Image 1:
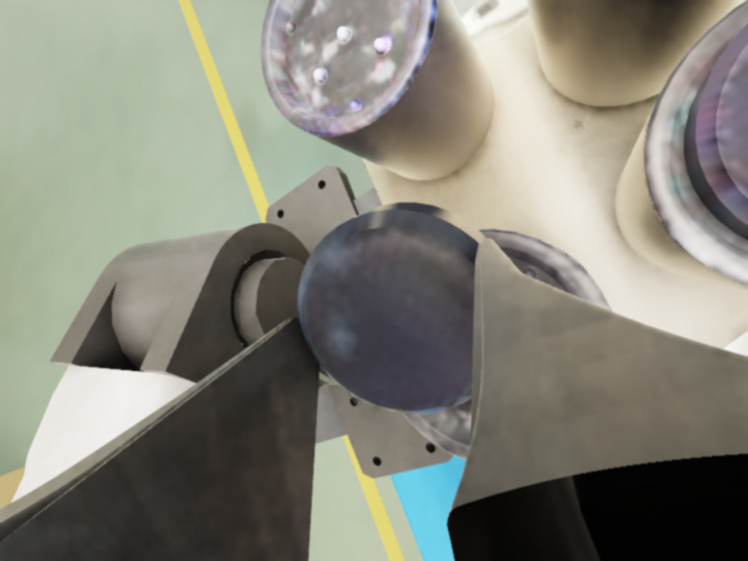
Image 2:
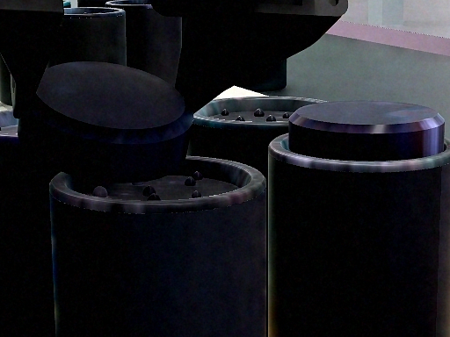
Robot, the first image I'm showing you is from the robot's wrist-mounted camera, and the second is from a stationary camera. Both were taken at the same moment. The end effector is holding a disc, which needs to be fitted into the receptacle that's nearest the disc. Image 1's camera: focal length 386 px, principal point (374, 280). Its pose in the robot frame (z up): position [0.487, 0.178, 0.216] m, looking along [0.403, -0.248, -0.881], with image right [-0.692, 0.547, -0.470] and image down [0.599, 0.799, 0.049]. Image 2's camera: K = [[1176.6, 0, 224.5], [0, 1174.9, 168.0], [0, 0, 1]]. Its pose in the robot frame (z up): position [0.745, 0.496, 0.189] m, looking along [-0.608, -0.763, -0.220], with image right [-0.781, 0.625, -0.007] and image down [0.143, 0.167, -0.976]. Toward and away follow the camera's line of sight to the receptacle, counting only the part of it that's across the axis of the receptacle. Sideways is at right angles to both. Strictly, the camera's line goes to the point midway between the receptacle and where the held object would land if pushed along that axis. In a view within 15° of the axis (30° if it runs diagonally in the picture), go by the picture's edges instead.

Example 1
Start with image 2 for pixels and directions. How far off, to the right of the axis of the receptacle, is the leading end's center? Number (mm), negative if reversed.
-18.3

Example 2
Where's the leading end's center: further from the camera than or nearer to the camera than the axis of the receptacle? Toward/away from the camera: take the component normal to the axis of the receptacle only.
further

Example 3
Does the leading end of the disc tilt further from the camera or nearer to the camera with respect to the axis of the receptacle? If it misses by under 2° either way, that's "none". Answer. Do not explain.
further

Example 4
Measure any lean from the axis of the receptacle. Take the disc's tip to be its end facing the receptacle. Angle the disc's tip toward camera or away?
toward

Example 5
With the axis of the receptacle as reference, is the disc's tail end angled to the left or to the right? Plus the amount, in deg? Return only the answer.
right, 10°
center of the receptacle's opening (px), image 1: (480, 349)
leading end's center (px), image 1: (407, 300)
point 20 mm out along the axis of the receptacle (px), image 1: (462, 365)
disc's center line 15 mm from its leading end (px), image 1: (396, 321)
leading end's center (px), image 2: (102, 140)
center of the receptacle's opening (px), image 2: (158, 177)
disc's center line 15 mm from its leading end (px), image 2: (109, 101)
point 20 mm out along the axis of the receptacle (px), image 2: (156, 118)
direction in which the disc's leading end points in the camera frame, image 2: [-0.19, 0.87, 0.46]
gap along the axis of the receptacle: 9.9 mm
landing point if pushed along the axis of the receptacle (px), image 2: (103, 168)
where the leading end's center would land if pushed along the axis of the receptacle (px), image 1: (420, 297)
